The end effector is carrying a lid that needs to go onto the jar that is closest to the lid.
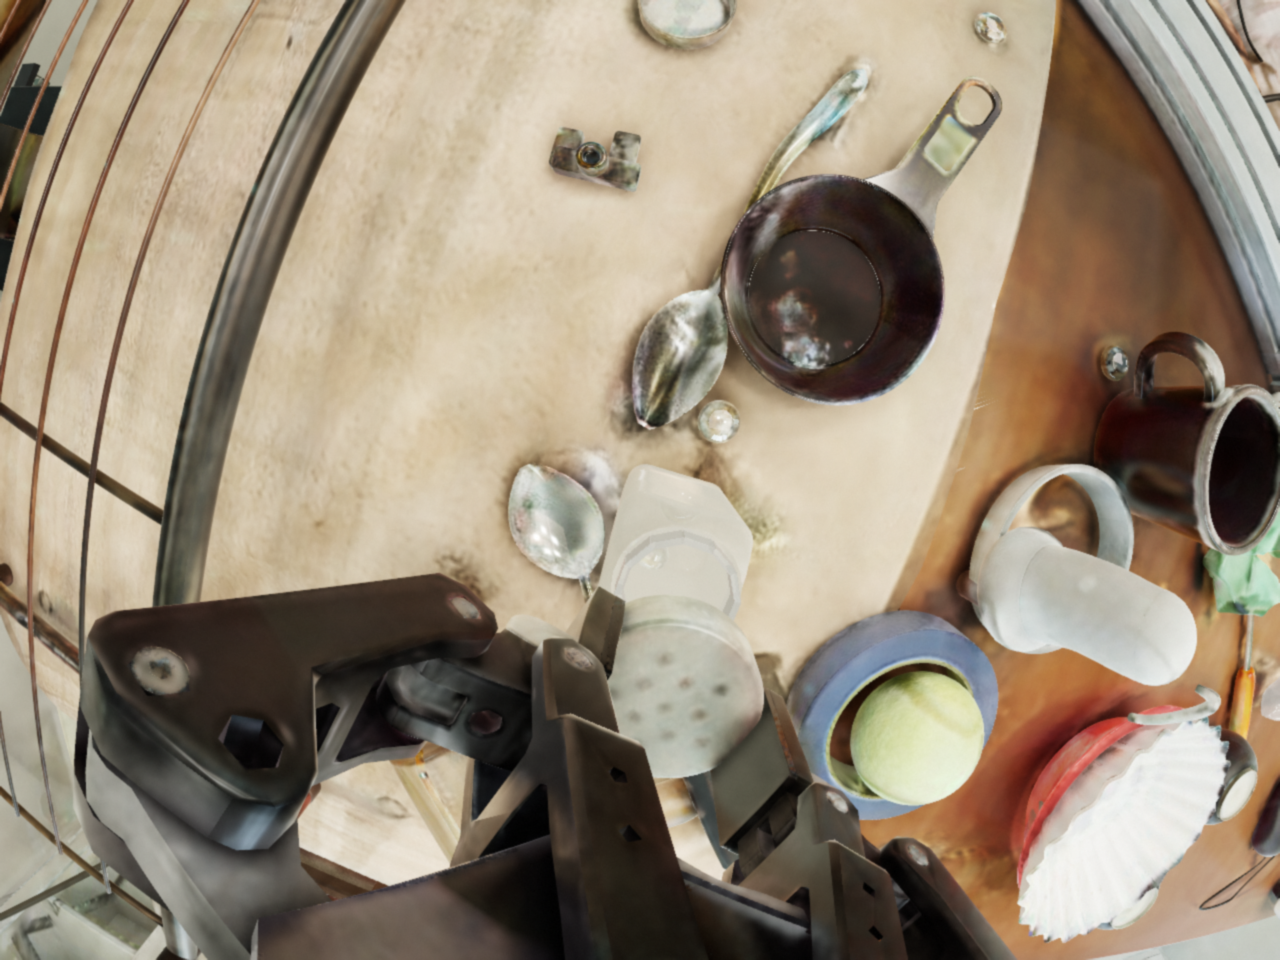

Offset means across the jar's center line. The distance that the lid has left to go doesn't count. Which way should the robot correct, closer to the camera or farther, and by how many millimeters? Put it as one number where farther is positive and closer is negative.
-6.4 mm

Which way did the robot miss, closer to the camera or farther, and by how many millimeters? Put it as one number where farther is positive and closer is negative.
+6.4 mm

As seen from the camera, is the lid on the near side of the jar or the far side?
far

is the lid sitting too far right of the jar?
no

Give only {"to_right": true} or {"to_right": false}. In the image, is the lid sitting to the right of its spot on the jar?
{"to_right": false}

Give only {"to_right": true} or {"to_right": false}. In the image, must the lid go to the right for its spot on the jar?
{"to_right": true}
